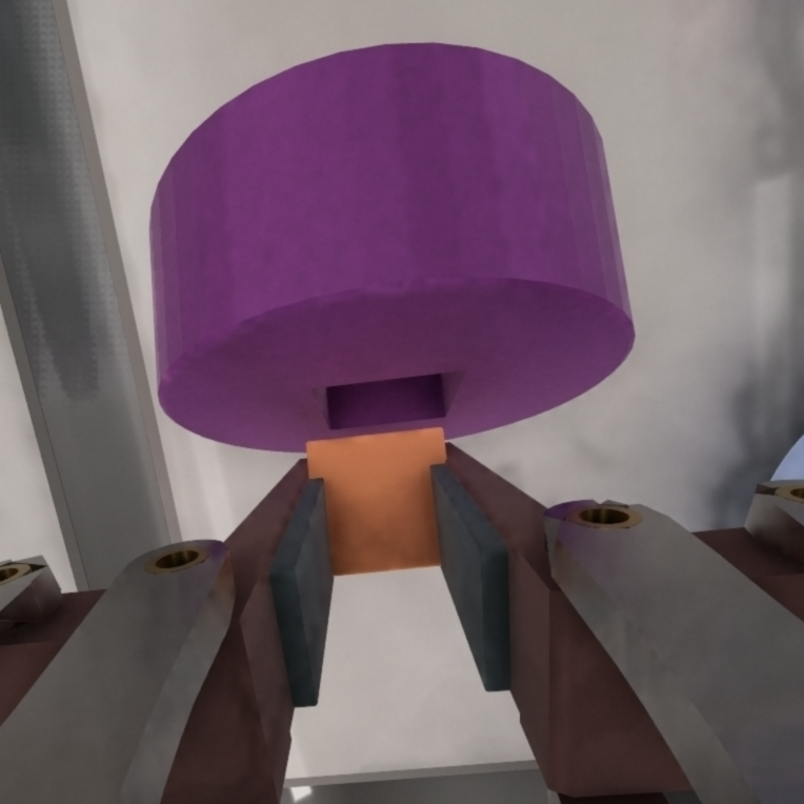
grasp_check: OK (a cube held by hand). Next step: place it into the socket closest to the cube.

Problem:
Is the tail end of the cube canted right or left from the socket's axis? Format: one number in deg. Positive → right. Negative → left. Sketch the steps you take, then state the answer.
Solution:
Leading end at (373, 449)
20 mm back along its center line: (382, 535)
If it were straight, that would be at (382, 535)
The difference has a component of 0.4 px right
At about 4.44 px/mm, that's 0.4 / 4.44 = 0.1 mm
Its tail end leans asin(0.1 / 20) = 0° that way
So: 0

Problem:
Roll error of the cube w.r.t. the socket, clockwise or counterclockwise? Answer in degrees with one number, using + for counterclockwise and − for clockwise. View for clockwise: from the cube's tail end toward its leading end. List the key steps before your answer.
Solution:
Across its leading end, its midline runs from (314, 455) to (433, 442)
Matched to the socket, that would run from (314, 456) to (433, 442)
So it's rolled about 2° clockwise
So: -2

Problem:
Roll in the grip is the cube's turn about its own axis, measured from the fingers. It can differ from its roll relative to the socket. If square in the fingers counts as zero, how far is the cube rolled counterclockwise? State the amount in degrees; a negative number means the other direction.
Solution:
-2

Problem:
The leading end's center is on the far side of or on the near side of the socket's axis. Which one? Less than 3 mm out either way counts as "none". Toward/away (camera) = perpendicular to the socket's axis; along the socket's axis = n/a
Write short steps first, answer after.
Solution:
Leading end at (373, 449), socket at (387, 404)
Gap along the axis ≈ 8.8 mm
Pushed straight in, it lands at (369, 412)
Its miss has a component of 5.3 px to the far side
Scale that way ≈ 1.29 px/mm
Offset = 5.3 / 1.29 = 4.1 mm
So: far side

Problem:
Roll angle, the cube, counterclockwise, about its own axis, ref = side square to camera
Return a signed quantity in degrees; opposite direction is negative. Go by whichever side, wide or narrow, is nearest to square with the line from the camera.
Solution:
-2
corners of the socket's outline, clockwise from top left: (310, 388), (466, 370), (445, 417), (330, 430)
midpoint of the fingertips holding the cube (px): (378, 496)
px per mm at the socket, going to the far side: 1.4
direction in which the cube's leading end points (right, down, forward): [-0.10, -0.99, 0.10]
